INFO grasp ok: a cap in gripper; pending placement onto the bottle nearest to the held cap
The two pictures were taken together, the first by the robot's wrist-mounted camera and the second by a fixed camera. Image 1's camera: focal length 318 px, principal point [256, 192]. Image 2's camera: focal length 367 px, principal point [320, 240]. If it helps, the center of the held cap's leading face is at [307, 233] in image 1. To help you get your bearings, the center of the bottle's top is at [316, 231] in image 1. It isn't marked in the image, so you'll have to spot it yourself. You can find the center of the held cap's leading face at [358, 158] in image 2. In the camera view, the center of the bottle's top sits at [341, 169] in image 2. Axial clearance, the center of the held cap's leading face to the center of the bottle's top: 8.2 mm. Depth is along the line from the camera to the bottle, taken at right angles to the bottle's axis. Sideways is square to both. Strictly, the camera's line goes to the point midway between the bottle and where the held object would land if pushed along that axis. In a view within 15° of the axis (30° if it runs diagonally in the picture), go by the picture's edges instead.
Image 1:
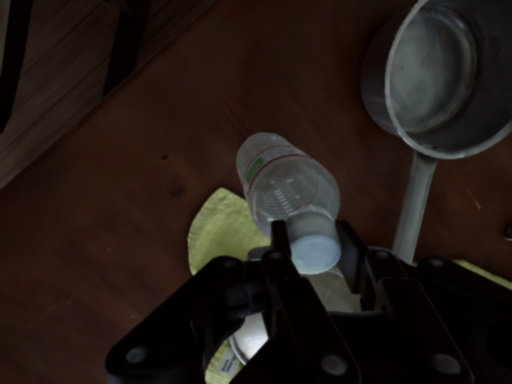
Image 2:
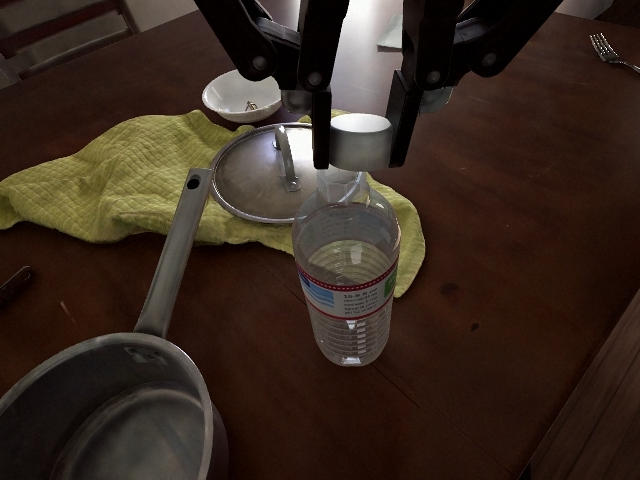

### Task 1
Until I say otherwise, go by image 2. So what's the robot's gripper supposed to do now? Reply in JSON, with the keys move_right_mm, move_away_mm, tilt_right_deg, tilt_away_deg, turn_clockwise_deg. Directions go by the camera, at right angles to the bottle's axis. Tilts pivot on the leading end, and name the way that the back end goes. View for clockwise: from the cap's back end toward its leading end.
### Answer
{"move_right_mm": -8.2, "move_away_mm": 2.8, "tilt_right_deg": -5, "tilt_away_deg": -16, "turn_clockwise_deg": 0}
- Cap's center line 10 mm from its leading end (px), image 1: [310, 246]
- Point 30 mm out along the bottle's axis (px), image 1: [335, 258]
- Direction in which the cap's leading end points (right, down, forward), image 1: [-0.02, -0.56, 0.83]
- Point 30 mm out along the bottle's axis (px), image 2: [337, 114]
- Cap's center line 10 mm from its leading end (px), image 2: [359, 137]
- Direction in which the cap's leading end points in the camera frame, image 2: [0.00, 0.82, 0.57]
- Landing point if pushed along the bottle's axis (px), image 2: [358, 172]
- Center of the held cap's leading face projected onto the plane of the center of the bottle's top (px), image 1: [303, 226]
